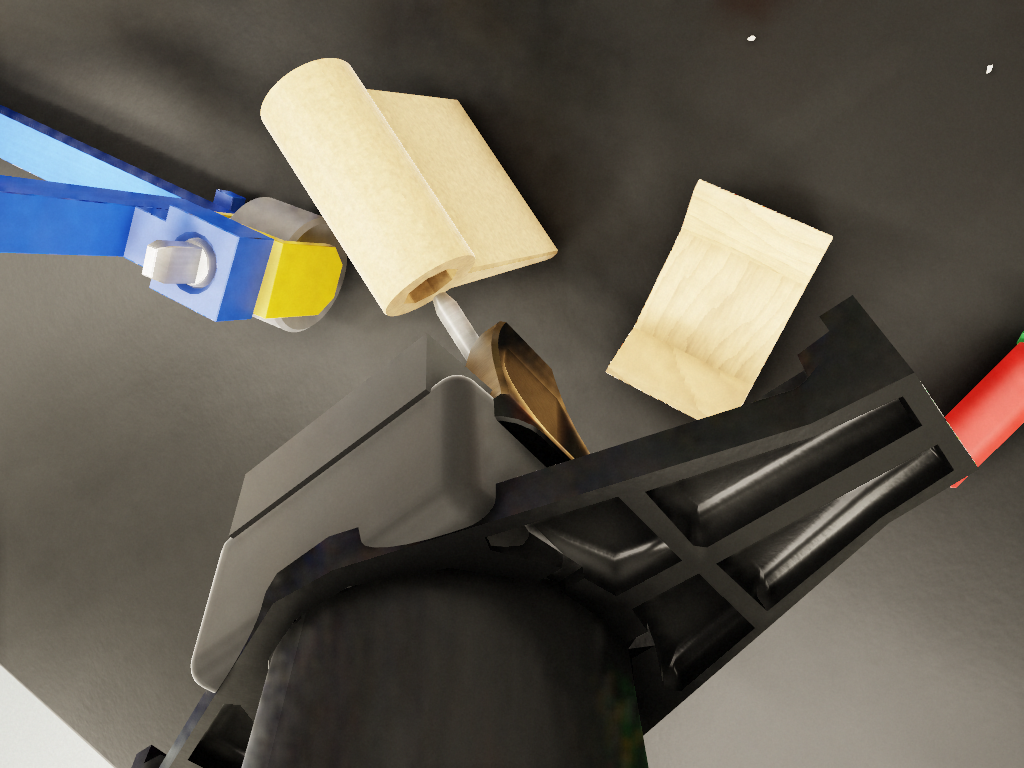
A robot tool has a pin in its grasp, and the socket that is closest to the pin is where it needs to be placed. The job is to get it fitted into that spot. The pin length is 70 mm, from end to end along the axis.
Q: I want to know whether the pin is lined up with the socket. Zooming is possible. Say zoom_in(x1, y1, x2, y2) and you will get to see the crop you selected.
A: zoom_in(390, 240, 500, 350)
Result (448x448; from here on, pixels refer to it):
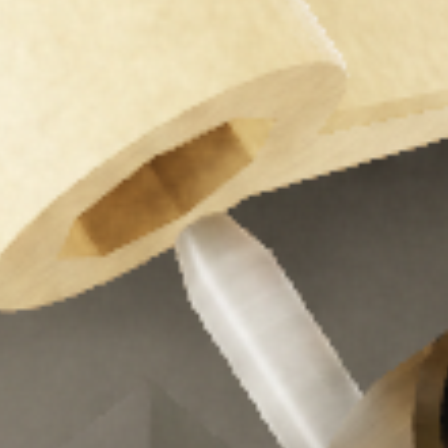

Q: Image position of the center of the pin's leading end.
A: [197, 225]

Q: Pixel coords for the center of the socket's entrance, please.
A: [166, 189]

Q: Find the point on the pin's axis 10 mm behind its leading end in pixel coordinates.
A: [280, 355]

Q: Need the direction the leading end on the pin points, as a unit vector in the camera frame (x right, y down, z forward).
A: [-0.54, -0.84, 0.11]

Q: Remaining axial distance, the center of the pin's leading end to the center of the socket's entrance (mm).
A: 2.3 mm

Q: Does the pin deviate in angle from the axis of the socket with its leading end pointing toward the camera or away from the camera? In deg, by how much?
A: away, 1°

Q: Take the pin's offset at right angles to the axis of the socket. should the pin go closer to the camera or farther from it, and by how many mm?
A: closer to the camera, 2.9 mm

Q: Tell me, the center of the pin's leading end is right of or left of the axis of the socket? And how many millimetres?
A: right, 0.4 mm

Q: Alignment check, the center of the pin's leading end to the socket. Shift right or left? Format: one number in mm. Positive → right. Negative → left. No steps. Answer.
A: -0.4

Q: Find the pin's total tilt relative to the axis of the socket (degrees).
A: 1°
